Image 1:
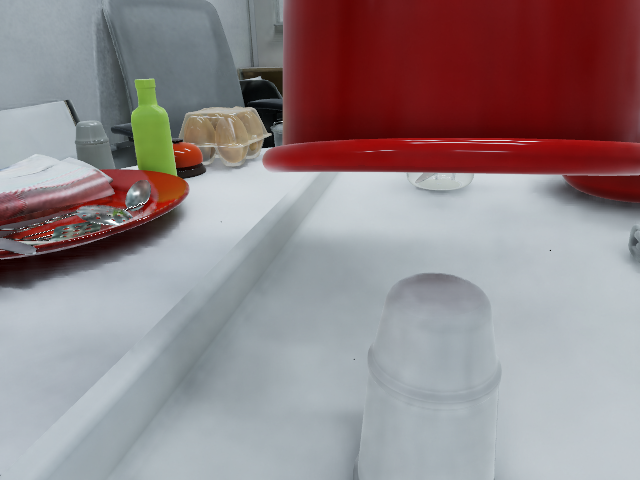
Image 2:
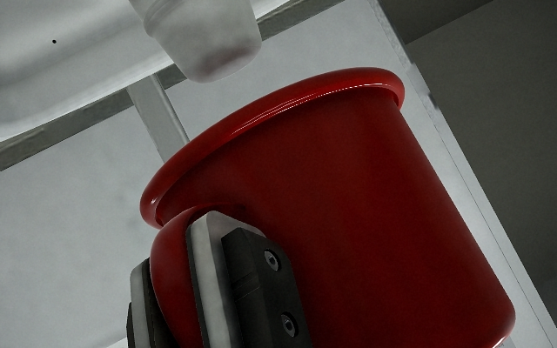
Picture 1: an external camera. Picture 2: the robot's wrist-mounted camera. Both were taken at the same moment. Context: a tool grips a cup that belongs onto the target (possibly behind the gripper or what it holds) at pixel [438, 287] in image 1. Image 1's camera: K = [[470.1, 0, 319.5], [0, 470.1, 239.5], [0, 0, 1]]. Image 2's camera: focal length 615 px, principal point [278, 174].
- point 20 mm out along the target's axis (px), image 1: [442, 217]
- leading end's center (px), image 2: [271, 150]

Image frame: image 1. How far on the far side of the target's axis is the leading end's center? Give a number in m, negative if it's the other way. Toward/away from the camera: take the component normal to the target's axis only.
+0.0034

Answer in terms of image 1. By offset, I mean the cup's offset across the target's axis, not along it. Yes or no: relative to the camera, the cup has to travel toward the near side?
Yes
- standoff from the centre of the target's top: 0.0307 m
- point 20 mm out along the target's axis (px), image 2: [257, 122]
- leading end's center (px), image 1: [443, 173]
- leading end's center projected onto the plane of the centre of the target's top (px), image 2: [228, 66]
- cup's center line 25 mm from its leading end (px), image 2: [306, 217]
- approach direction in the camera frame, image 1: [0.03, 0.93, 0.36]
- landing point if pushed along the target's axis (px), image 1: [436, 282]
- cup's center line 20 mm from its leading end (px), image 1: [447, 92]
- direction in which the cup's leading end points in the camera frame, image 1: [-0.01, 0.99, 0.15]

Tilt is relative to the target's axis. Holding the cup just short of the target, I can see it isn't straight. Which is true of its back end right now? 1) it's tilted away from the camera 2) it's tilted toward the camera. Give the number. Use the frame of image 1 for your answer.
1
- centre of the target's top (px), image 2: [229, 68]

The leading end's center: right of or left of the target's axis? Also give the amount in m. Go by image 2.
left, 0.0001 m

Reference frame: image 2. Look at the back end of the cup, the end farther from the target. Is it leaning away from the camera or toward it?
Toward it
